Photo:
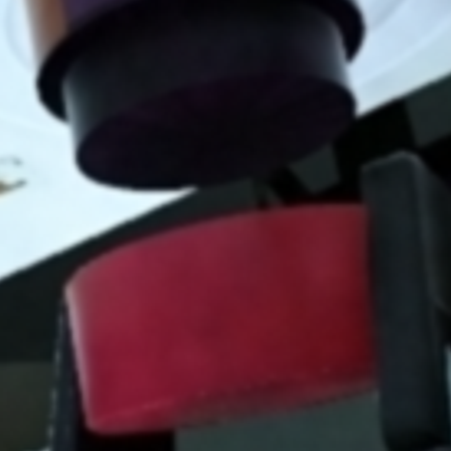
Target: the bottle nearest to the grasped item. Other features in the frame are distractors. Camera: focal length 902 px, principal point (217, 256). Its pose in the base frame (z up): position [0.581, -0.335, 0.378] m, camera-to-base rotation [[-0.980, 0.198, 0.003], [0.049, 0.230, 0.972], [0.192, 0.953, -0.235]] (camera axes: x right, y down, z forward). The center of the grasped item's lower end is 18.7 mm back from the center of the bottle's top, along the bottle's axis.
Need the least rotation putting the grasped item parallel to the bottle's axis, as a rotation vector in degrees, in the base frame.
[0, -1, 0]

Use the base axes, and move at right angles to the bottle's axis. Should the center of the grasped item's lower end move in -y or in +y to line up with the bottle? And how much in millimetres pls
0 mm

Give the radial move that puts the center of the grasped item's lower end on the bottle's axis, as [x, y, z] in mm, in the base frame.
[-0.4, -0.3, 0.0]

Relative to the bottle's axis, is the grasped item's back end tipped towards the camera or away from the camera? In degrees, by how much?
0°
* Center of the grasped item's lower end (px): (239, 262)
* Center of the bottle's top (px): (217, 140)
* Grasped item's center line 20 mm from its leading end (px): (266, 401)
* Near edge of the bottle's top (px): (204, 80)
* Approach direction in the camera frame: [-0.19, -0.95, 0.24]
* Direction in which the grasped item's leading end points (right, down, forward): [-0.18, -0.95, 0.24]
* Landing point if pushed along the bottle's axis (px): (214, 141)
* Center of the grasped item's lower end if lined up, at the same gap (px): (242, 261)
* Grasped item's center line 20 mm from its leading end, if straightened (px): (268, 401)
